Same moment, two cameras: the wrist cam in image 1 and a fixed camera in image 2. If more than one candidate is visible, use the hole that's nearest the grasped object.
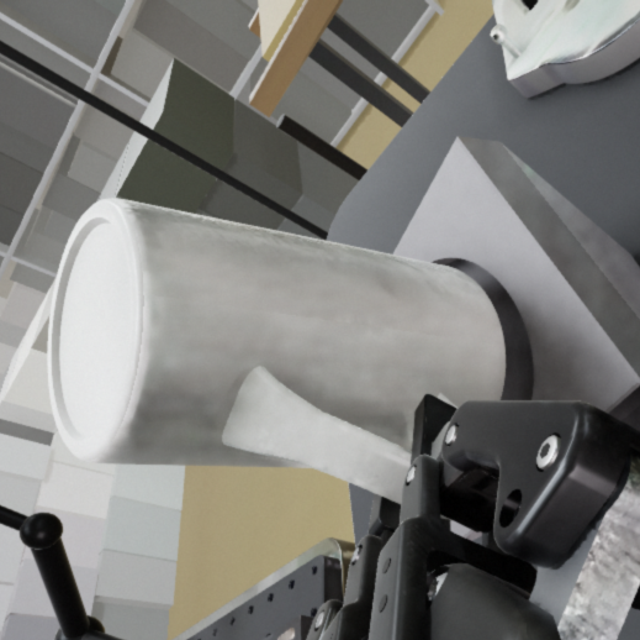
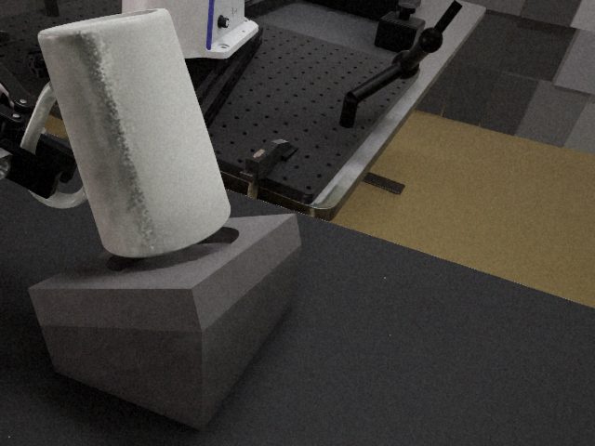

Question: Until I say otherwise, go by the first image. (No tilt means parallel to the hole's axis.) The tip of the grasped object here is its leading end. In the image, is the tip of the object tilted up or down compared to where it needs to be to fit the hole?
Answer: down
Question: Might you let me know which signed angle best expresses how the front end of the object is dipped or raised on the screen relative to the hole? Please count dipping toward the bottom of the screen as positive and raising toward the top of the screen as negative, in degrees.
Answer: +12°
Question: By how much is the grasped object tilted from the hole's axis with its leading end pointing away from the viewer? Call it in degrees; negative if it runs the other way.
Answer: 8
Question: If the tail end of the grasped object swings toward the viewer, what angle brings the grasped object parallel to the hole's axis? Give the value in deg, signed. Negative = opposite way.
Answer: -8
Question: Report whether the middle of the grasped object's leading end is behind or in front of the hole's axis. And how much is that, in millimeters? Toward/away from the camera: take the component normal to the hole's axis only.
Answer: In front, 0.3 mm
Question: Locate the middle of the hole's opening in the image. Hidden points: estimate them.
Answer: (454, 362)
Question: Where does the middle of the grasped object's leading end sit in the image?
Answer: (425, 367)
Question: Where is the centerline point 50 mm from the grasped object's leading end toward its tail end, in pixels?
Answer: (326, 356)
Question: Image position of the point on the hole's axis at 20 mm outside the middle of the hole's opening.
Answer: (418, 369)
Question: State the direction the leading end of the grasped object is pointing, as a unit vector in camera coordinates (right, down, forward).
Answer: [0.67, 0.05, 0.74]
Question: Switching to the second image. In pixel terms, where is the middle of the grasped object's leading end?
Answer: (168, 223)
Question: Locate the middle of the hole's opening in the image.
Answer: (174, 246)
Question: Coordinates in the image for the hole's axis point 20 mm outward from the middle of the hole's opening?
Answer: (167, 218)
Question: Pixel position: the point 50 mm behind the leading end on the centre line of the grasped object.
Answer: (145, 152)
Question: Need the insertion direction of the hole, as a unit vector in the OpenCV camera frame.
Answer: [0.17, 0.95, 0.25]
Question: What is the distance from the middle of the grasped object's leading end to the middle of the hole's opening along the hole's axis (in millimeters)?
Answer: 16.5 mm
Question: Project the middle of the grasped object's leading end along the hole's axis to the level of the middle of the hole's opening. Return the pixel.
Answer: (173, 246)
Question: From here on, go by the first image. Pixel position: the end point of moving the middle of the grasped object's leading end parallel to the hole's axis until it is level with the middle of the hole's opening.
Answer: (454, 362)
